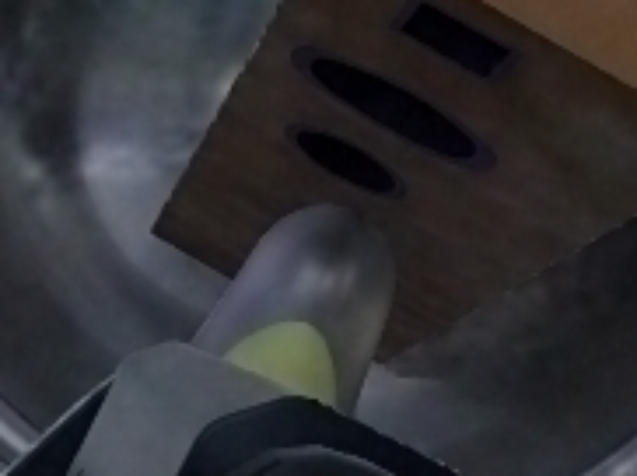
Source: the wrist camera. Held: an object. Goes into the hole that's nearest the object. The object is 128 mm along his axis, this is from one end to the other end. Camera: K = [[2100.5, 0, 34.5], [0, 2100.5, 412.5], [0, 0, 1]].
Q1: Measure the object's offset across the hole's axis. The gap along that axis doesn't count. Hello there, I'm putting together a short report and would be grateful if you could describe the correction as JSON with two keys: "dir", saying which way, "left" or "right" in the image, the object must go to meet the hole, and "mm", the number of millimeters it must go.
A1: {"dir": "left", "mm": 1.4}

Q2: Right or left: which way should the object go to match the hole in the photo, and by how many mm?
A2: Left, 1.4 mm

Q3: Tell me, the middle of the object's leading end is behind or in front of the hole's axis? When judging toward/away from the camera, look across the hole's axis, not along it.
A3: Behind

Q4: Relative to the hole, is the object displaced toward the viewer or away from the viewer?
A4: Away from the viewer

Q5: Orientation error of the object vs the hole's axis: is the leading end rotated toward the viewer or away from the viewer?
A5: Toward
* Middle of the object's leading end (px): (357, 210)
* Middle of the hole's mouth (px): (393, 108)
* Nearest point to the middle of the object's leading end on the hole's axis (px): (350, 184)
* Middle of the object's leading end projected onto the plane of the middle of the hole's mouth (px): (399, 136)
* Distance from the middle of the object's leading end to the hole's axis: 5.2 mm
